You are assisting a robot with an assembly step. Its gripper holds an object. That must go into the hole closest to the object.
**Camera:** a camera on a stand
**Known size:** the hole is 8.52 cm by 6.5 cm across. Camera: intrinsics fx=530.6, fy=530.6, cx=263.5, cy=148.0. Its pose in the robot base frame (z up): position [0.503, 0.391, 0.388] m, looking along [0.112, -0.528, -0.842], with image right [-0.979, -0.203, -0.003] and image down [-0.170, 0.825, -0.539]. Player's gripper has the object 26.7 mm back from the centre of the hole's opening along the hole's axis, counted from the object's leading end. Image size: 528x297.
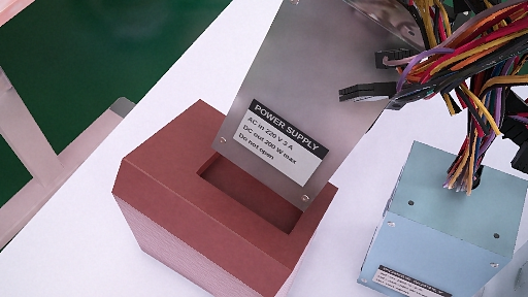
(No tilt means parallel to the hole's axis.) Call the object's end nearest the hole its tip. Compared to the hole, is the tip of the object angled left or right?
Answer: Left.
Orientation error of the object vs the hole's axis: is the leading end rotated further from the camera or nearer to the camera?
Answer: further
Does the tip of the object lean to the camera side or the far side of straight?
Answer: It leans to the far side, by 5°.
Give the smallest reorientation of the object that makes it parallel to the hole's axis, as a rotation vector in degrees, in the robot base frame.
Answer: [5, 1, 2]
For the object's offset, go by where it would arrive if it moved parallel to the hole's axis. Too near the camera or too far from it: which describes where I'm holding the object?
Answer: Too far from it.
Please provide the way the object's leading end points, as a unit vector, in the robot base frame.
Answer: [0.34, 0.26, -0.90]
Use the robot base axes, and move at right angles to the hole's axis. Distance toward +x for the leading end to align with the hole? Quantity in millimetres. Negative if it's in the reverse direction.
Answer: 1.5
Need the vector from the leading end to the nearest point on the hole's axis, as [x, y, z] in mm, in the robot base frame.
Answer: [1.5, 3.6, 2.0]
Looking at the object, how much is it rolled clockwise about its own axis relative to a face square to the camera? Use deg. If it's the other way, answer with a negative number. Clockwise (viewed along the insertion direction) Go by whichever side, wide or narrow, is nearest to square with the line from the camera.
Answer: 4
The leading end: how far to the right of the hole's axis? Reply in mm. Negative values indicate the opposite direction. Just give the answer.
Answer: 1.0
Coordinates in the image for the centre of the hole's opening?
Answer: (259, 182)
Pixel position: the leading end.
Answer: (274, 156)
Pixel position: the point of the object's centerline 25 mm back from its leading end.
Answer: (288, 135)
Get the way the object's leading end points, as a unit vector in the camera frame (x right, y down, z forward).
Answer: [-0.39, 0.64, 0.66]
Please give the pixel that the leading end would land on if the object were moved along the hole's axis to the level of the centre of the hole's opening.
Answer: (261, 179)
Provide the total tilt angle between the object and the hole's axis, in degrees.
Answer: 5
